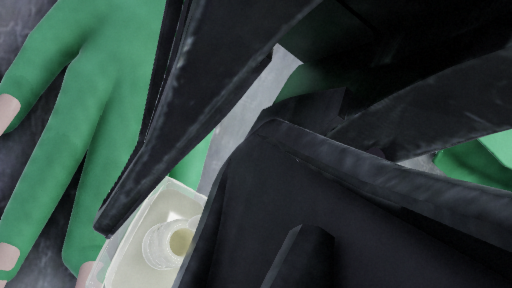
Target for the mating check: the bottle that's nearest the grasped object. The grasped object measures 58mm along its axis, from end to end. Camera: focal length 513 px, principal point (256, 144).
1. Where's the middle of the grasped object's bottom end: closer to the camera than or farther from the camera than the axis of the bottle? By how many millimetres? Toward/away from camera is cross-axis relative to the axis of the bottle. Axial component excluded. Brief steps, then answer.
Leading end at (191, 222), bottle at (183, 242)
Gap along the axis ≈ 8.2 mm
Pushed straight in, it lands at (179, 227)
Its miss has a component of 0.0 px closer to the camera
Scale that way ≈ 3.98 px/mm
Offset = 0.0 / 3.98 = 0.0 mm
Answer: 0.0 mm
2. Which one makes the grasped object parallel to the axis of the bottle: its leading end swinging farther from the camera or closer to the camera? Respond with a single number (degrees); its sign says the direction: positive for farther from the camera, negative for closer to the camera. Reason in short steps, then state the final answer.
If it were straight, the grasped object would be seen about 22° from end-on
It's seen about 24° from end-on
Its rear end leans 24 - 22 = 2° farther from the camera, so its leading end points closer to the camera
Answer: 2
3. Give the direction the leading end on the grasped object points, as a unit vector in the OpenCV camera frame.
[-0.52, 0.14, 0.84]
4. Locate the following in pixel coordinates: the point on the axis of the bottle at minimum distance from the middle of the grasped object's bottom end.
(196, 238)
